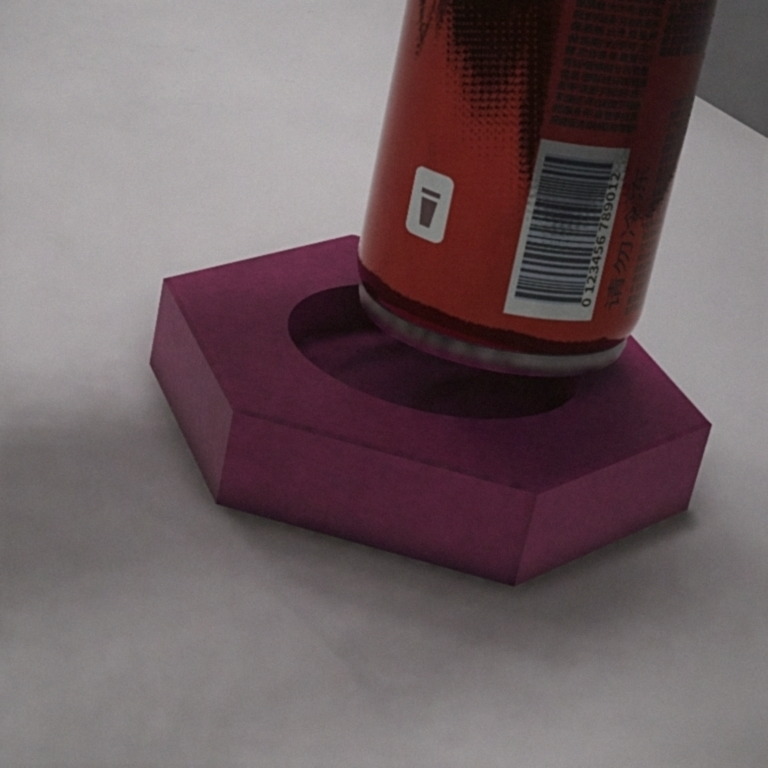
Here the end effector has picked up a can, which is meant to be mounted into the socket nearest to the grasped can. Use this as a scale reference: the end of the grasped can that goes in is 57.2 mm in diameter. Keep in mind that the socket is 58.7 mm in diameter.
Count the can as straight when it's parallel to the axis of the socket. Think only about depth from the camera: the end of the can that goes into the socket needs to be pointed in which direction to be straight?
Away from the camera

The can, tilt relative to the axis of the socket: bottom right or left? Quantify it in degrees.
Right, 1 degree

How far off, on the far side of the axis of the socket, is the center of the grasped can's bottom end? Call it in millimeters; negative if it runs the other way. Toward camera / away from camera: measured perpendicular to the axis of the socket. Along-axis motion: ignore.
7.2

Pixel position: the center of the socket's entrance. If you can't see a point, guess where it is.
[434, 347]

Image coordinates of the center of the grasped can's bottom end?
[489, 326]

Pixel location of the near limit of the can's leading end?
[481, 370]

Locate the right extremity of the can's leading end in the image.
[620, 354]

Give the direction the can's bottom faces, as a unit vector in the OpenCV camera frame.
[-0.18, 0.92, 0.35]

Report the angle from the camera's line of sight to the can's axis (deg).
71 degrees

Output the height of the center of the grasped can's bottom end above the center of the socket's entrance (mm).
4.1 mm

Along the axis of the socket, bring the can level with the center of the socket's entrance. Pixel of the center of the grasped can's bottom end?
[485, 344]

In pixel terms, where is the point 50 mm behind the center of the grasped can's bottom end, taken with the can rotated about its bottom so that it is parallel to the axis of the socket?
[546, 88]
